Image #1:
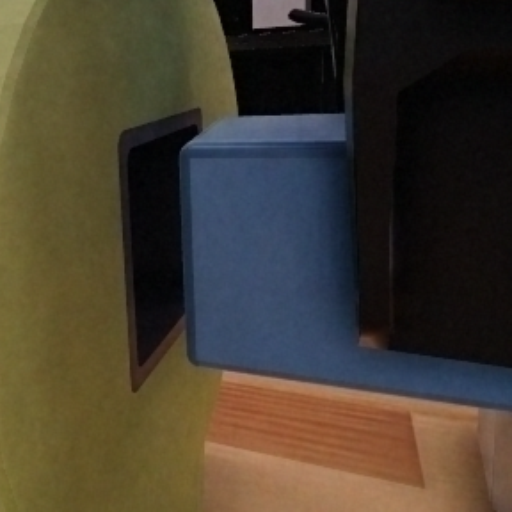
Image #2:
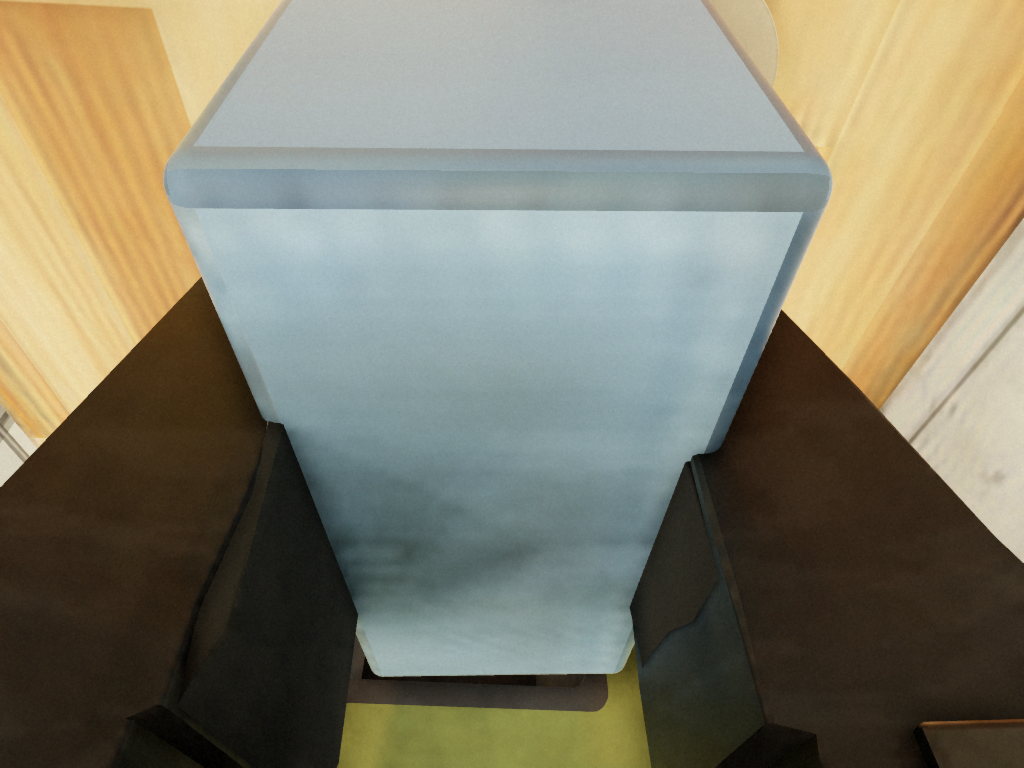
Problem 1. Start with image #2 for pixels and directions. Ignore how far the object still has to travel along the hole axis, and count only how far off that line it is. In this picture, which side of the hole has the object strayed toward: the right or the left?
It has strayed toward the right.
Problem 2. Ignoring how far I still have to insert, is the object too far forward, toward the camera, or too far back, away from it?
It's too far forward.
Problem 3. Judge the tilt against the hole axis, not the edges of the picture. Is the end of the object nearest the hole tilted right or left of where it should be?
right
